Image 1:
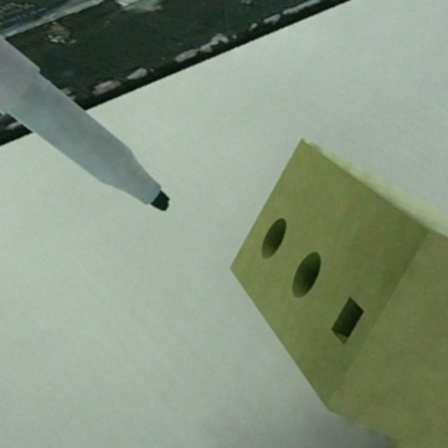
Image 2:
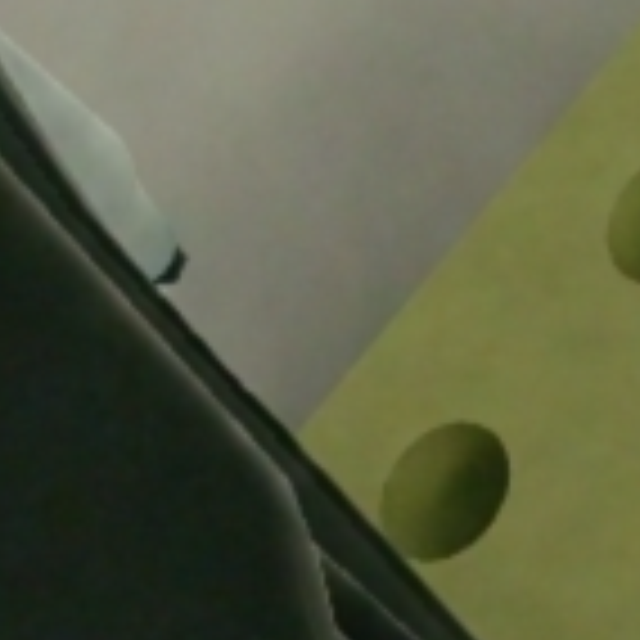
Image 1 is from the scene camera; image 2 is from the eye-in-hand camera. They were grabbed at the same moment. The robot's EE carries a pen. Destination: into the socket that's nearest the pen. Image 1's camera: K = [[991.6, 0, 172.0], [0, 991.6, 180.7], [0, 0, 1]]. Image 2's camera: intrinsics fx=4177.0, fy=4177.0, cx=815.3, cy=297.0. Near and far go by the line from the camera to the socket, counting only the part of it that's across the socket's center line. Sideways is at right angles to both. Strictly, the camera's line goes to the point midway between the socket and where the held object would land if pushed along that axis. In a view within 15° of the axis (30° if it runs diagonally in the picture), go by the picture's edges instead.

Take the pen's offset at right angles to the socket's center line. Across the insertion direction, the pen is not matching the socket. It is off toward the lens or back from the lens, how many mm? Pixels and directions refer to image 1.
Back from the lens, 0.7 mm.
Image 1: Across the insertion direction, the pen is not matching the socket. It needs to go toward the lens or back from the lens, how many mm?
Toward the lens, 0.7 mm.
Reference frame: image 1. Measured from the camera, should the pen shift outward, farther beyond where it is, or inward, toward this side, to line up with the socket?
Inward
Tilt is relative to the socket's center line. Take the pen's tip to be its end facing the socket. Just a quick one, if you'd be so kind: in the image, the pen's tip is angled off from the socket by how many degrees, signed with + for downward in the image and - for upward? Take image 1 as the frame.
+12°
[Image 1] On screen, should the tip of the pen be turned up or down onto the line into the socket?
up
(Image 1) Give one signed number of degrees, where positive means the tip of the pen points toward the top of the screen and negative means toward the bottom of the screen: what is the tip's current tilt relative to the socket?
-12
